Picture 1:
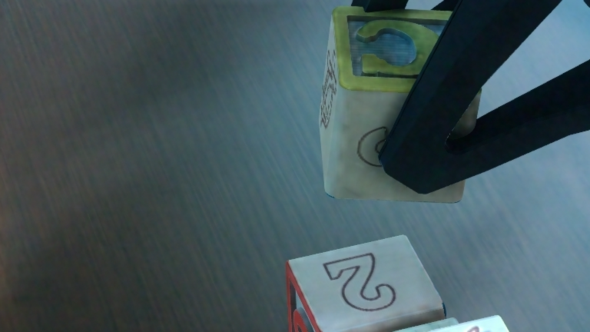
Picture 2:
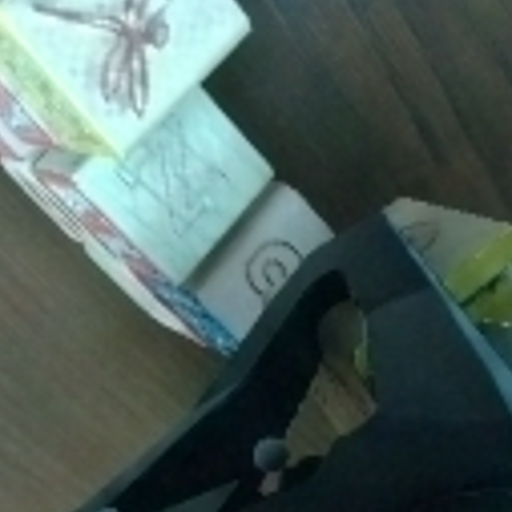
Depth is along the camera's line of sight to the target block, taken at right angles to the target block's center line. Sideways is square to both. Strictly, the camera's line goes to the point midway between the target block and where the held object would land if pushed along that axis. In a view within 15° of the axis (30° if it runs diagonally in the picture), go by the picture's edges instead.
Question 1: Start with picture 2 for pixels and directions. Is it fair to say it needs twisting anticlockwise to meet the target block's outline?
Yes
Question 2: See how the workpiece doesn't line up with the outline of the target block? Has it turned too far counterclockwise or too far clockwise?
clockwise
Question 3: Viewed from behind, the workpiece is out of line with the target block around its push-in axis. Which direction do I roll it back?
Counterclockwise
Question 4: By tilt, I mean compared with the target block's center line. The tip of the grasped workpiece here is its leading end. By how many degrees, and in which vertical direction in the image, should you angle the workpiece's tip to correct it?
4.6° down
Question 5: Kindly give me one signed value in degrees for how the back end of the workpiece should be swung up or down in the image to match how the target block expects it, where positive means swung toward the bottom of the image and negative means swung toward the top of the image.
-4.6°
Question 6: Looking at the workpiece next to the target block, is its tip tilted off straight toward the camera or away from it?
Its tip is tilted off away from the camera.
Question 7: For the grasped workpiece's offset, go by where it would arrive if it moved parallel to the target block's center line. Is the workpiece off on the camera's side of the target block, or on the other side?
the camera's side
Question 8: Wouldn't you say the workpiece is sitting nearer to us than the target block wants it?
Yes
